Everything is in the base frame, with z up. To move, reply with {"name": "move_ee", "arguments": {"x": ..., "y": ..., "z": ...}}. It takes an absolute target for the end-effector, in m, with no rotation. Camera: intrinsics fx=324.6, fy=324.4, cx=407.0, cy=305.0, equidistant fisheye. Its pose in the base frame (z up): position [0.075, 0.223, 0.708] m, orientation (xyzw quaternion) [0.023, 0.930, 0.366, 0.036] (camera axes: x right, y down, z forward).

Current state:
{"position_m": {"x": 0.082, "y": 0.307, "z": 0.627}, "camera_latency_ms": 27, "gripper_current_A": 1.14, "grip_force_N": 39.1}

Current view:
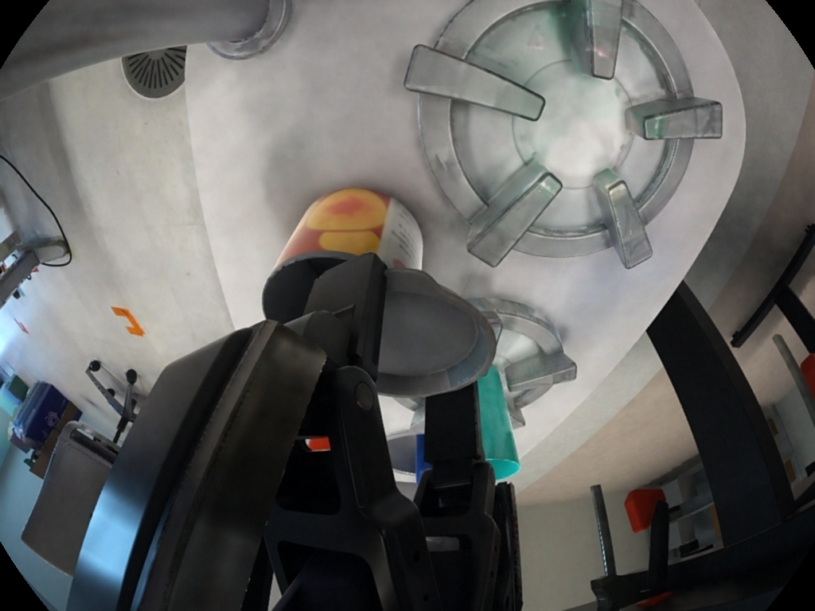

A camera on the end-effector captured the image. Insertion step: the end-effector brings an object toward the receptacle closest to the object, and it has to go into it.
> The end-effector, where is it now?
{"x": 0.082, "y": 0.307, "z": 0.627}
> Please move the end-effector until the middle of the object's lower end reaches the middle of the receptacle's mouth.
{"name": "move_ee", "arguments": {"x": 0.108, "y": 0.307, "z": 0.621}}
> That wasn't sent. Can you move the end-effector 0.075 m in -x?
{"name": "move_ee", "arguments": {"x": 0.007, "y": 0.307, "z": 0.627}}
